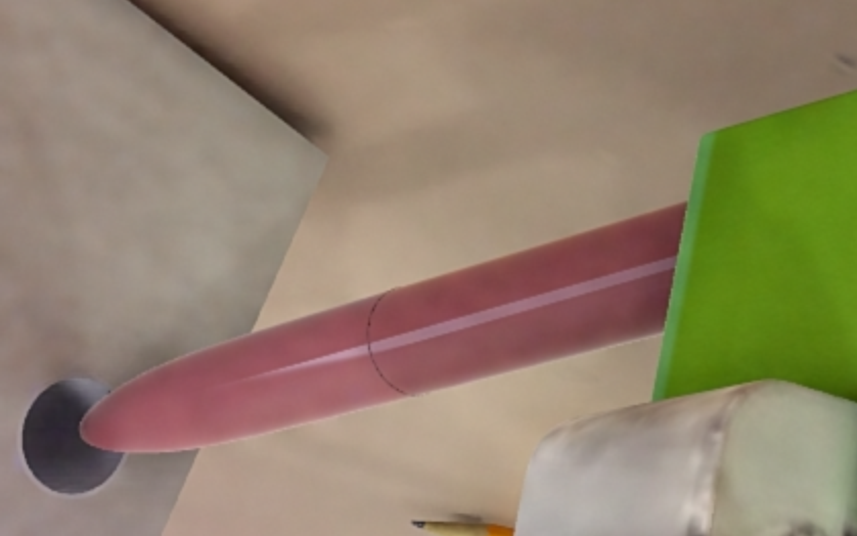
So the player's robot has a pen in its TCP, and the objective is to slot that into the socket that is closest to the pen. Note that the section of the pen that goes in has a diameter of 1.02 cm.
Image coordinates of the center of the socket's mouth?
(75,435)
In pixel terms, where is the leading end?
(92,429)
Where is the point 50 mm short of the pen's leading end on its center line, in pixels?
(378,350)
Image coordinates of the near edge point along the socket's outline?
(21,437)
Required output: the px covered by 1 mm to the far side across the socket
8.2
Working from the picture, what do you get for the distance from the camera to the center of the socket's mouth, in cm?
20.8 cm
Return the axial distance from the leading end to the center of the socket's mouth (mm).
1 mm
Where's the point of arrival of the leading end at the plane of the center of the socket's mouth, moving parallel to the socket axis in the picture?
(87,429)
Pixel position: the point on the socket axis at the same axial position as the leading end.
(80,435)
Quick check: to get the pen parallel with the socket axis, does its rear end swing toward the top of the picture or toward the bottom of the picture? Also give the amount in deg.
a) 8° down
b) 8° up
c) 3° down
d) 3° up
a
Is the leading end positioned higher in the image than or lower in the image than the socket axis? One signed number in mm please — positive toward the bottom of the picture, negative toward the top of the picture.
-1
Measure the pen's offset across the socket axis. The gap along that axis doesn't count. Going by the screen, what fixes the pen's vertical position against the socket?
Bring it lower
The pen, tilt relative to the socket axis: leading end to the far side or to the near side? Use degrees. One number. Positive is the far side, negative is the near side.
+3
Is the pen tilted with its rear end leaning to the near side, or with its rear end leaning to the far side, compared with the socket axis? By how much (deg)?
near side, 3°
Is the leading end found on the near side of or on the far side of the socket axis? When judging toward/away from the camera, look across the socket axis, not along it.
far side
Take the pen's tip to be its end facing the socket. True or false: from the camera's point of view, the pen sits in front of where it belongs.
False
